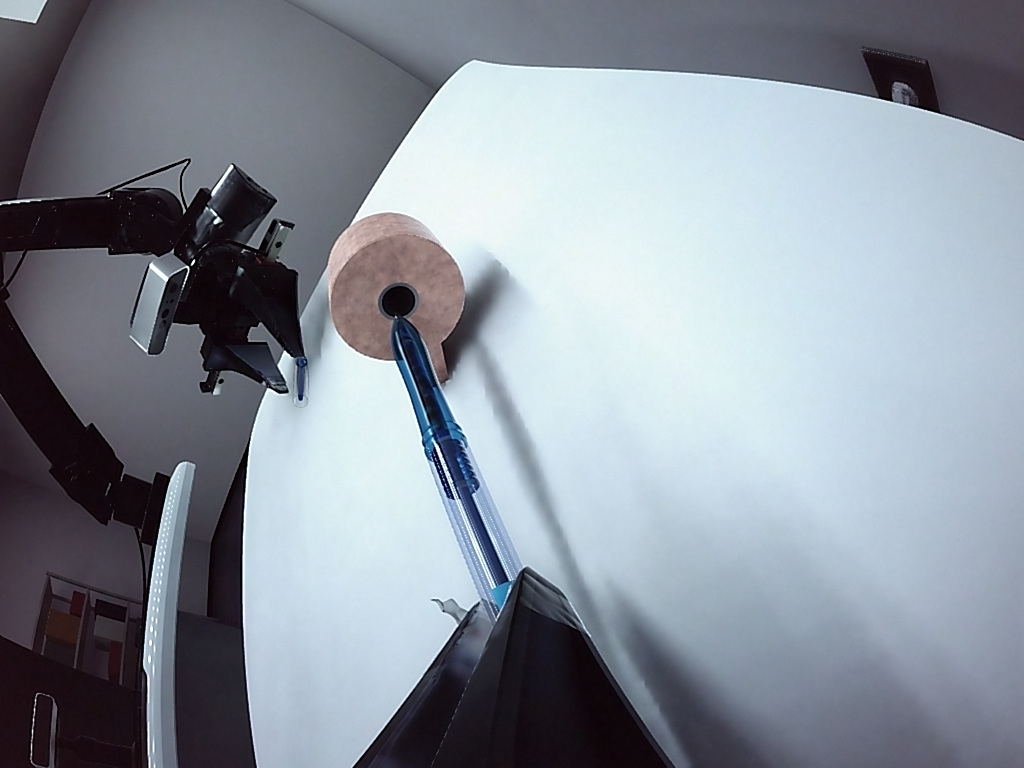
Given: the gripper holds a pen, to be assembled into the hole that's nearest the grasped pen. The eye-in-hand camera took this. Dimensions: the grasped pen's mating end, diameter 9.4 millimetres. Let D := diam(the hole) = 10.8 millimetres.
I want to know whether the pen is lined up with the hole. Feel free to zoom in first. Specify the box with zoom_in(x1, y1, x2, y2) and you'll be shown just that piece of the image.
zoom_in(360, 250, 460, 350)
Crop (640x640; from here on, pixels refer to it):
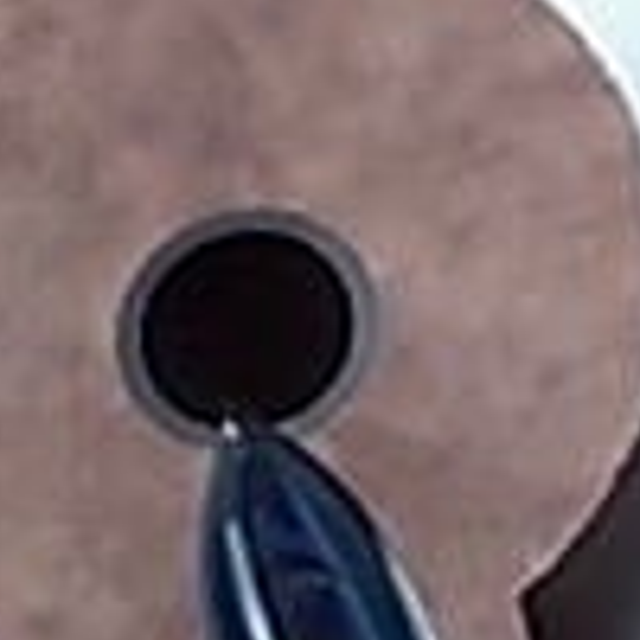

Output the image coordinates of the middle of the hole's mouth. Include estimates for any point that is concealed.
(248, 332)

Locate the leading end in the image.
(230, 396)

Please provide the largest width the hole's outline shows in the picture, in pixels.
219

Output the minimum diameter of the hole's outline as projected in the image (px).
196

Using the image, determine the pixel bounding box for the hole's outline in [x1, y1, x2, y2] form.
[140, 231, 354, 431]

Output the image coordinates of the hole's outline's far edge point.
(281, 423)

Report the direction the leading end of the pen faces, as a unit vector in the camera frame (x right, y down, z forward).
[-0.38, -0.67, 0.63]

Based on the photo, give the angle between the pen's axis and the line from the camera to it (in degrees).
37

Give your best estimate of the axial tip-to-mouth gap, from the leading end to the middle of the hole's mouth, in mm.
2

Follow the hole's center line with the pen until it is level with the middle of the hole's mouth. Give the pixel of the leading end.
(223, 379)

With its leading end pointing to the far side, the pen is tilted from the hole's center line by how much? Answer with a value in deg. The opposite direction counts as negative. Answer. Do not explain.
-10

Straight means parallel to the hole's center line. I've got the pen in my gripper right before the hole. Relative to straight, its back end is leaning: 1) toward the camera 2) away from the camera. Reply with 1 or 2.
2

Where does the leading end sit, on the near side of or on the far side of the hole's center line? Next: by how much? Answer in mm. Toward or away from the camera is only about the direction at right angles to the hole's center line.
2 mm to the far side

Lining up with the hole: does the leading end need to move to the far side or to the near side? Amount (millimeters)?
2 mm to the near side
